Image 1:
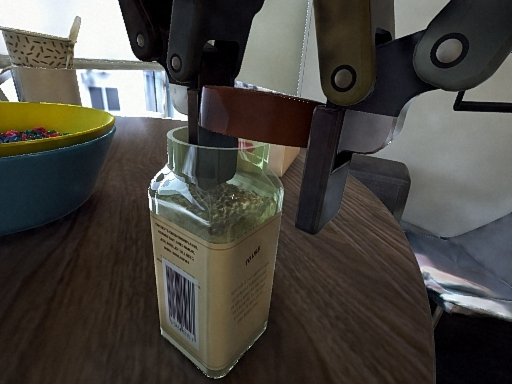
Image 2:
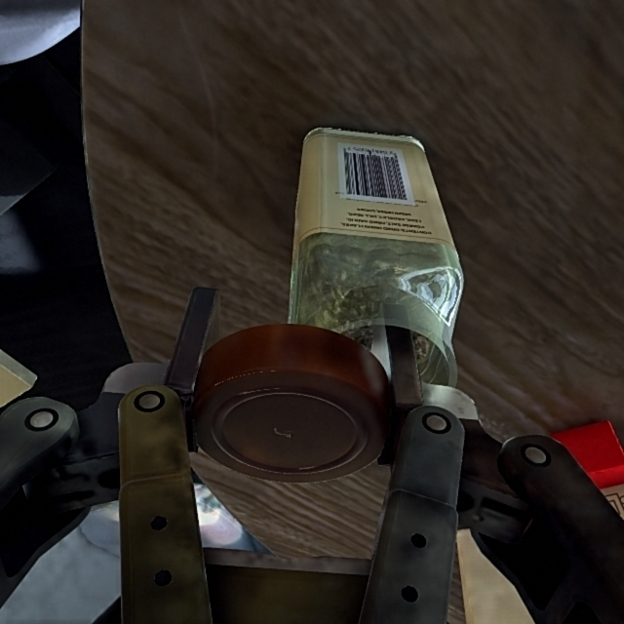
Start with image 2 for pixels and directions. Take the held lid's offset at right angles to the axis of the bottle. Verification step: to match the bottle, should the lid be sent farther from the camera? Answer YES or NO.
YES

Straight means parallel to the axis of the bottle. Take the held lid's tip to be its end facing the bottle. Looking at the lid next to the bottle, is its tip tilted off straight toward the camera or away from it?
Its tip is tilted off toward the camera.

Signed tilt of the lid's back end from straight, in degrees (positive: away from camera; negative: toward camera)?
+8°

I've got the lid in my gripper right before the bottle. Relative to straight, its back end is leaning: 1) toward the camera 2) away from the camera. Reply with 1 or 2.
2

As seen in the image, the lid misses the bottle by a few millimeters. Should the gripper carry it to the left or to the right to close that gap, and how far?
To the right, 19.7 mm
